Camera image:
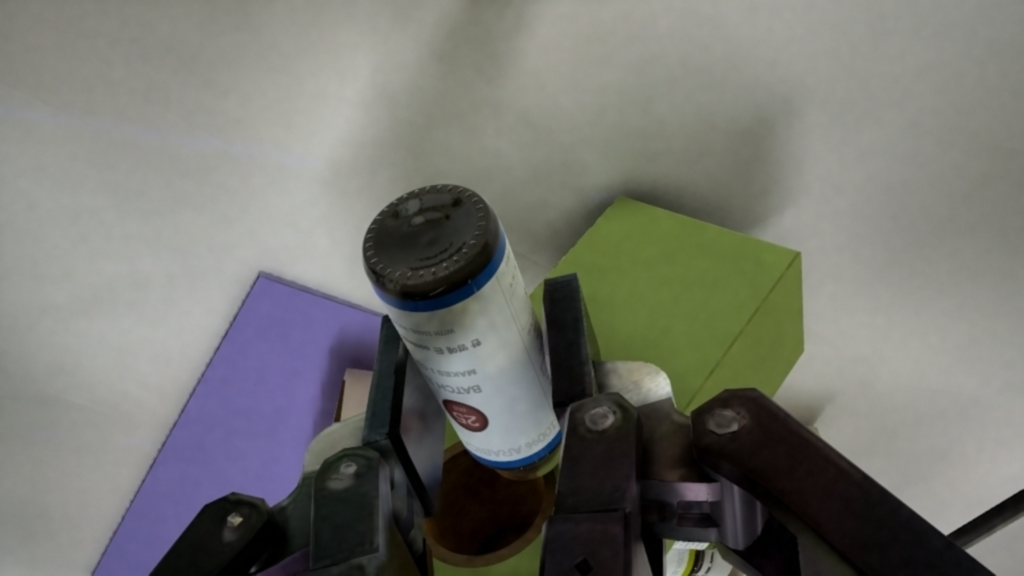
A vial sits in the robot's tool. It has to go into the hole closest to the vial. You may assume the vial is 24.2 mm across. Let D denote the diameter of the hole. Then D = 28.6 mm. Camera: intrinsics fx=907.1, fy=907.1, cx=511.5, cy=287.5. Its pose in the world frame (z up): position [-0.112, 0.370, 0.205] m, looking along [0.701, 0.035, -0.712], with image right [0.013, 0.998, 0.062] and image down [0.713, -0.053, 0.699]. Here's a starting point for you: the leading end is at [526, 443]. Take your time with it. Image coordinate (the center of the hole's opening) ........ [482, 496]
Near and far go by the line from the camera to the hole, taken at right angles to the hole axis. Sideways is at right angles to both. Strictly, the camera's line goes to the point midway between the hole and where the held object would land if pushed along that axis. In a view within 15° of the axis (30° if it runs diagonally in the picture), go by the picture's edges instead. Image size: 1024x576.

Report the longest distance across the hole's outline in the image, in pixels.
128 px
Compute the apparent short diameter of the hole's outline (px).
105 px
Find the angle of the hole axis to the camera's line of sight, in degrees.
35 degrees
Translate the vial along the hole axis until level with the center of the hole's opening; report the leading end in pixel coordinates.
[535, 464]
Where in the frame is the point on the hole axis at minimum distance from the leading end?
[471, 476]
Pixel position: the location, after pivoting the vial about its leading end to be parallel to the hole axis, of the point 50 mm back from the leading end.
[463, 289]
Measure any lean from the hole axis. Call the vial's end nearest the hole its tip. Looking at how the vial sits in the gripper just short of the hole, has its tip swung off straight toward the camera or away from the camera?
Its tip has swung 4° away from the camera.
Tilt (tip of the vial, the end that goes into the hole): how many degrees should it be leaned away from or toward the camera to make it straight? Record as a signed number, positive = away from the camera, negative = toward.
-4°
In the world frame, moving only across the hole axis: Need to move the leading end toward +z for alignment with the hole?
yes
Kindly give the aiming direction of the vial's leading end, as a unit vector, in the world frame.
[0.97, 0.24, -0.07]
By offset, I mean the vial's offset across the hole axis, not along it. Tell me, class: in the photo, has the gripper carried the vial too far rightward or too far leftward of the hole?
It has carried it too far rightward.
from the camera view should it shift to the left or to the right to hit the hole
to the left
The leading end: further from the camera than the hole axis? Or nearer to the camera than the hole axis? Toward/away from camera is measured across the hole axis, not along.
further
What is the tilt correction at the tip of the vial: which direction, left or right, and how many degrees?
Left, 2°
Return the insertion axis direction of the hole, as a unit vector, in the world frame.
[0.97, 0.23, 0.00]
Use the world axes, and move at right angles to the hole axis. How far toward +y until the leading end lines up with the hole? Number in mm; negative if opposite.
-12.4
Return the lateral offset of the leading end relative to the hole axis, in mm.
14.0 mm
